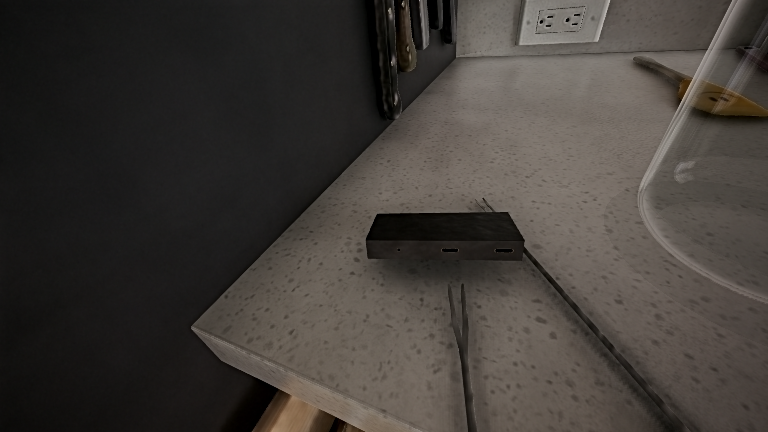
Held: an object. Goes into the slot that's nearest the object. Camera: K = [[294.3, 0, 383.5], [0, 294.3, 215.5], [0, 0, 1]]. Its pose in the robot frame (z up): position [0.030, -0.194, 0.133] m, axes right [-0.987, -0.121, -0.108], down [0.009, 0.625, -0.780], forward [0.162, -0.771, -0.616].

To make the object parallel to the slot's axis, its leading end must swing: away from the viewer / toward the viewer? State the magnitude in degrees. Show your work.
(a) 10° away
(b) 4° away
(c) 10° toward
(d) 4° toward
If it were straight, the object would be seen about 36° from end-on
It's seen about 46° from end-on
Its back end leans 46 - 36 = 10° away from the viewer, so its leading end points toward the viewer
Final answer: a

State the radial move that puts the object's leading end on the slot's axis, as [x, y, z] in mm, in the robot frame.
[1.6, -1.7, 6.3]

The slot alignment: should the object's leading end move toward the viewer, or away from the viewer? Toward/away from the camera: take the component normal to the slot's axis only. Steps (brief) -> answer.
Leading end at [455, 284], slot at [449, 250]
Gap along the axis ≈ 18.2 mm
Pushed straight in, it lands at [453, 261]
Its miss has a component of 11.7 px away from the viewer
Scale that way ≈ 1.76 px/mm
Offset = 11.7 / 1.76 = 6.6 mm
Final answer: toward

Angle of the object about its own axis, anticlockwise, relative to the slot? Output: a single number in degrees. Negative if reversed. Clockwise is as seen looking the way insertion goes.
2

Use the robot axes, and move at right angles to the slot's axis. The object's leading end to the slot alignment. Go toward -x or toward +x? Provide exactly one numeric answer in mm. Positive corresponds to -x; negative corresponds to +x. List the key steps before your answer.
Move to the right ≈ -0.9 mm, along [-0.99, -0.02, 0.11]
Move away from the viewer ≈ -6.7 mm, along [-0.11, 0.26, -0.96]
x: -0.9 × -0.99 + -6.7 × -0.11 = 1.6 mm
Final answer: -1.6

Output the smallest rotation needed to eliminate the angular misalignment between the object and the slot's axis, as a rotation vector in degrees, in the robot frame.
[10, 0, -1]

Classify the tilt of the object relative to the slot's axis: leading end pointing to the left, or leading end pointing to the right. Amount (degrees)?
0°

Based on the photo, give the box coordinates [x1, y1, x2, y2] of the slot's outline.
[441, 248, 458, 252]

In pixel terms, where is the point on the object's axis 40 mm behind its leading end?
[466, 374]

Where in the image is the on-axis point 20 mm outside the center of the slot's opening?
[452, 273]

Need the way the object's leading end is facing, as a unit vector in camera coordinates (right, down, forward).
[0.12, -0.55, 0.83]
